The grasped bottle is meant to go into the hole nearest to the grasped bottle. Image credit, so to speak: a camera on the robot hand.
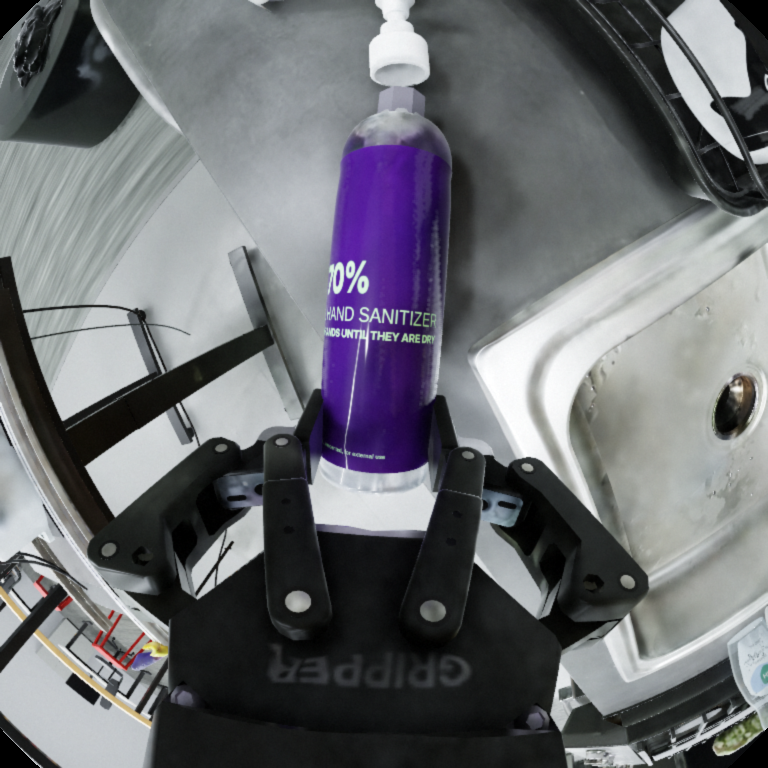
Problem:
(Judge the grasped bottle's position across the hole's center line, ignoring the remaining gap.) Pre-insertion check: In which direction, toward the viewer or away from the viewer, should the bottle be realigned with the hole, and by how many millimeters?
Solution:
Toward the viewer, 4.5 mm

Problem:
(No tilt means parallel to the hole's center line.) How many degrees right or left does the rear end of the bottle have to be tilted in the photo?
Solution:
6° right.

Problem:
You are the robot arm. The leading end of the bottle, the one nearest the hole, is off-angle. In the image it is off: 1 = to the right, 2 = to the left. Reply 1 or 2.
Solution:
1

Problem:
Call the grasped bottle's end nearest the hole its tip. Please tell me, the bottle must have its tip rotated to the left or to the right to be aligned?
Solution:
To the left.

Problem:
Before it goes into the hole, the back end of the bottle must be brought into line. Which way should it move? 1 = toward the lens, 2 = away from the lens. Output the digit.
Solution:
2
